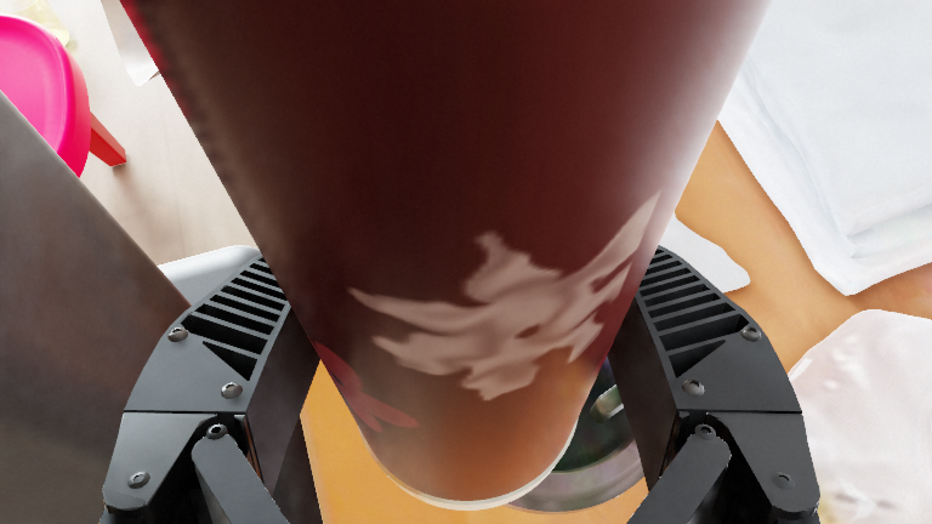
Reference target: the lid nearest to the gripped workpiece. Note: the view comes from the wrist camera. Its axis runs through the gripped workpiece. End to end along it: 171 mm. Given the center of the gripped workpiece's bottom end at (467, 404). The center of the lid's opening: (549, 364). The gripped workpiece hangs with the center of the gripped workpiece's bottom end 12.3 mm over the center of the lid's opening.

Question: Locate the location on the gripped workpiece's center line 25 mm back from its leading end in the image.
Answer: (466, 367)

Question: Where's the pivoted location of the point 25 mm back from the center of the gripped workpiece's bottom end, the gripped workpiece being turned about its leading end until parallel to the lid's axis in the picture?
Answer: (468, 380)

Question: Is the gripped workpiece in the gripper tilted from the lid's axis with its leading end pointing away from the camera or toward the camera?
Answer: toward

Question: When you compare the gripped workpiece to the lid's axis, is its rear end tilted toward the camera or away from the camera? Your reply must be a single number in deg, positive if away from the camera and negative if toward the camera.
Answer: 8

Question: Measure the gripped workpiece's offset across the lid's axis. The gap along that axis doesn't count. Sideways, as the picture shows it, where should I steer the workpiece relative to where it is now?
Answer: Further right

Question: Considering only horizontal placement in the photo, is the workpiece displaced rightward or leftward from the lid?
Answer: It's displaced leftward.

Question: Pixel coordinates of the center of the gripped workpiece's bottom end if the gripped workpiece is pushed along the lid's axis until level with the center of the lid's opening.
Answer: (467, 414)

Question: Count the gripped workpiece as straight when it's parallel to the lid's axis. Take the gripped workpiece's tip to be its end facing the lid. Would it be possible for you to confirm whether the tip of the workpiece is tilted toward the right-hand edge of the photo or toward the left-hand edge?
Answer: It is tilted toward the right-hand edge.

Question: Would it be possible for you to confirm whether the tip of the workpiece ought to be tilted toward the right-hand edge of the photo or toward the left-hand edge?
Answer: It ought to be tilted toward the left-hand edge.

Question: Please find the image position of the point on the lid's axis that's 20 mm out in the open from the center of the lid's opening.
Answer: (557, 344)

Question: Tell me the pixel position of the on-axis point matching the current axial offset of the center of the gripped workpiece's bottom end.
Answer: (554, 352)

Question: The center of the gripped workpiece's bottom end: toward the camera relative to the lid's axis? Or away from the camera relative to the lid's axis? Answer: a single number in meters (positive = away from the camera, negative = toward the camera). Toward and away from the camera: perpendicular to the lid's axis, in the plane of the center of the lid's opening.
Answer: -0.0230

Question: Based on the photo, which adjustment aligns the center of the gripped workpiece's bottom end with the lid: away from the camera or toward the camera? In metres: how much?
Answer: away, 0.0230 m

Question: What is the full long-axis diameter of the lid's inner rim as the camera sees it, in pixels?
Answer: 215 px

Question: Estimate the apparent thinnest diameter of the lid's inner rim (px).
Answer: 199 px

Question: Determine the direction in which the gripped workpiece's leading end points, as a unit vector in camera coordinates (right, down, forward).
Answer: [0.02, 0.58, 0.81]
